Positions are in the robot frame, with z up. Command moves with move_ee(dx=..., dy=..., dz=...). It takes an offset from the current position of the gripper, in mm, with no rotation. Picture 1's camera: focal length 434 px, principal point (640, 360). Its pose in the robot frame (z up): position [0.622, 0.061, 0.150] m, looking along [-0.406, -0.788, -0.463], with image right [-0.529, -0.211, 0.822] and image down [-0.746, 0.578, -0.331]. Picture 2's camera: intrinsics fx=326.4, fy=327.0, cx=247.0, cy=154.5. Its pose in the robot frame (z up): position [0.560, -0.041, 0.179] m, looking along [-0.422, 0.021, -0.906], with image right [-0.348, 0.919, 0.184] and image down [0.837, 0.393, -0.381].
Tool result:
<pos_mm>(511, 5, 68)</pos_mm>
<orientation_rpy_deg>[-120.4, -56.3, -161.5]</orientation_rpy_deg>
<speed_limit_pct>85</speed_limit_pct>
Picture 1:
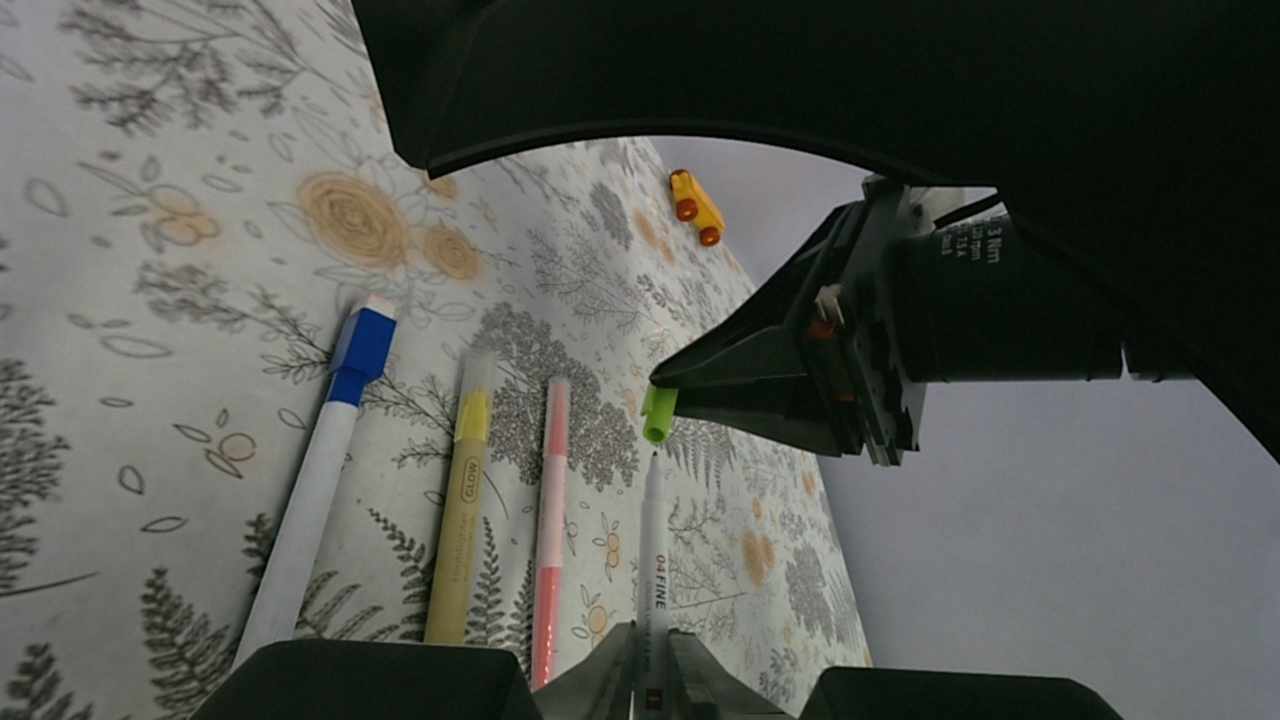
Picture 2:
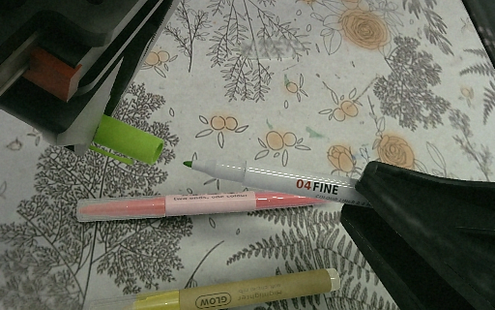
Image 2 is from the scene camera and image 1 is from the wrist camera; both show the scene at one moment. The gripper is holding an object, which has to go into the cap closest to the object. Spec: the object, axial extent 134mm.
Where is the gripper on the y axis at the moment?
5
